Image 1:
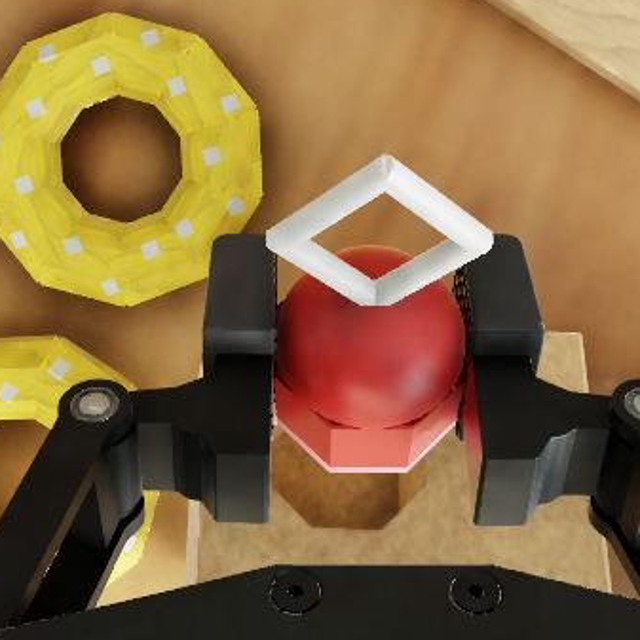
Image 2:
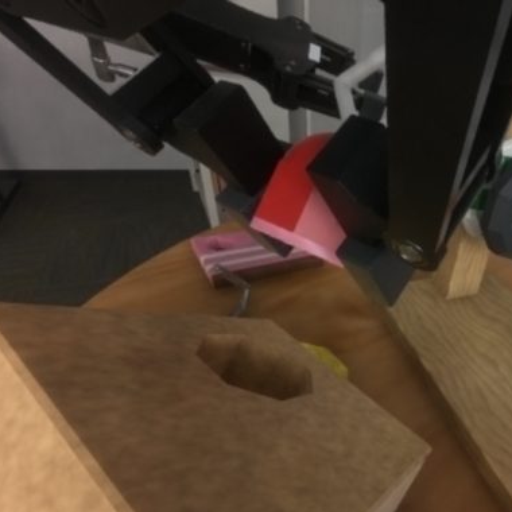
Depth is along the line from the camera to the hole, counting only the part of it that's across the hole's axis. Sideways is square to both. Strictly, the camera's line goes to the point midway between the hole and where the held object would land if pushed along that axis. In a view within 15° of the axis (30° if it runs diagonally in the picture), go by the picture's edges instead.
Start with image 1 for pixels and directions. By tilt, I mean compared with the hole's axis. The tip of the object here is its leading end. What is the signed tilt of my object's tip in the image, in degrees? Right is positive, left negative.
8°

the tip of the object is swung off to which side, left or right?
right

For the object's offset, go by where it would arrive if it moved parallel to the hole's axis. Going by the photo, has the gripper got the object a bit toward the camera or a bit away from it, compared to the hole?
A bit toward the camera, 2.6 mm.

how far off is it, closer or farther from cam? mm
closer, 2.6 mm

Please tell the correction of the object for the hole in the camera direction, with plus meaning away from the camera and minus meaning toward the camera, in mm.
+2.6 mm
